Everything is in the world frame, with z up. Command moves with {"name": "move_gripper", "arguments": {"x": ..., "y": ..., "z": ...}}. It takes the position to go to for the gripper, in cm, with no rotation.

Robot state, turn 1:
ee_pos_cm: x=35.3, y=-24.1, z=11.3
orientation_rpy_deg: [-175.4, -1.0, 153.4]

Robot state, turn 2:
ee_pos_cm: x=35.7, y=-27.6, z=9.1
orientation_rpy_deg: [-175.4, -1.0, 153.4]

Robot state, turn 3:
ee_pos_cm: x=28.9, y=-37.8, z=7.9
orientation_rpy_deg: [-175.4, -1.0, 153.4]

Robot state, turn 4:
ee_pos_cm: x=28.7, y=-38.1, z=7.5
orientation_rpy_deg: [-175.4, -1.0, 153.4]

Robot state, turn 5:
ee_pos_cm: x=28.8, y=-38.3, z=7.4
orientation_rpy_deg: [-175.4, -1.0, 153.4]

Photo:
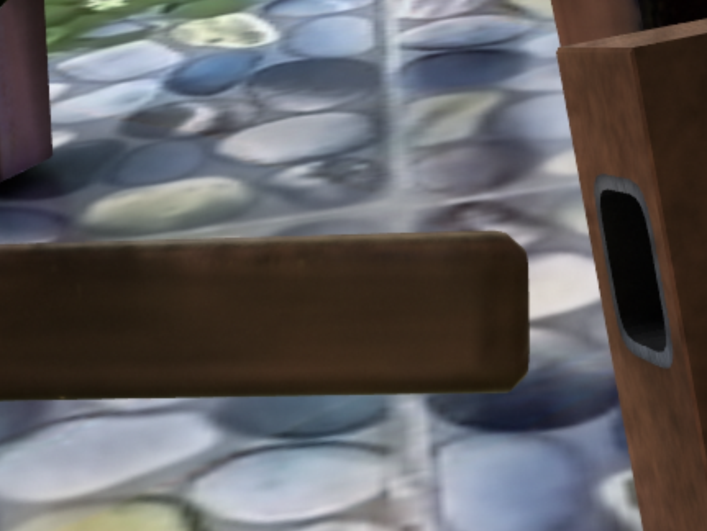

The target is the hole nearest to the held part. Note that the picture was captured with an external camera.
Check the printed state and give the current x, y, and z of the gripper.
x=28.8, y=-38.3, z=7.4
